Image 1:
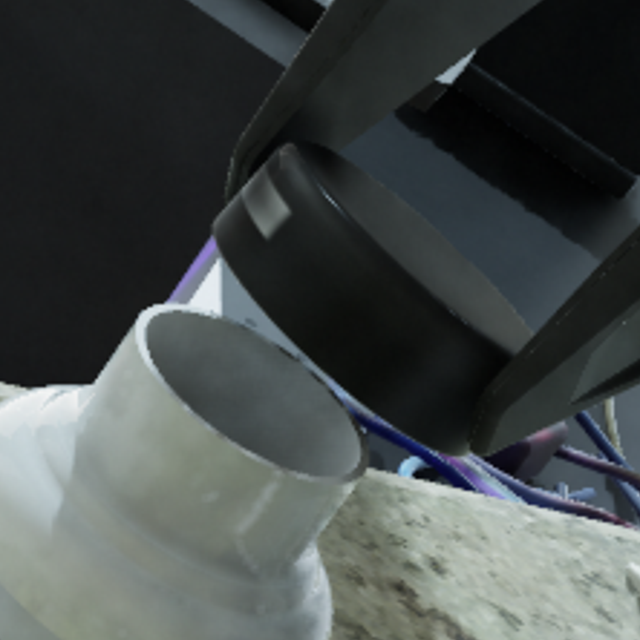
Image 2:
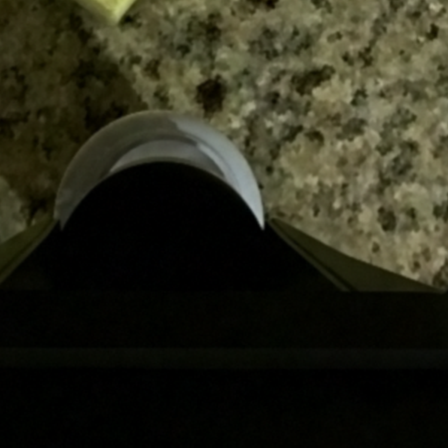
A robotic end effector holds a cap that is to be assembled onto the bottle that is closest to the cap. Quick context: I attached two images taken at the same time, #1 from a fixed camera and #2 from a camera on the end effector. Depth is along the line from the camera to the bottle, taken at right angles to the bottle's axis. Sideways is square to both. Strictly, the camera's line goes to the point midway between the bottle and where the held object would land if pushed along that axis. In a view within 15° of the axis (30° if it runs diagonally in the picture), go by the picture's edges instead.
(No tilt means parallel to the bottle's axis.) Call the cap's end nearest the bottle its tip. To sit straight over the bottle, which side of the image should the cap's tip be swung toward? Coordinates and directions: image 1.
Right
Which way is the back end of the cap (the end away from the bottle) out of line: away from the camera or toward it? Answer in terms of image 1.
Away from the camera
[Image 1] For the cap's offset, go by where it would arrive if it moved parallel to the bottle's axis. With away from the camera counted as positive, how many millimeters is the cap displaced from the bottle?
8.8 mm
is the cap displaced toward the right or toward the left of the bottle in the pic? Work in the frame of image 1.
toward the right
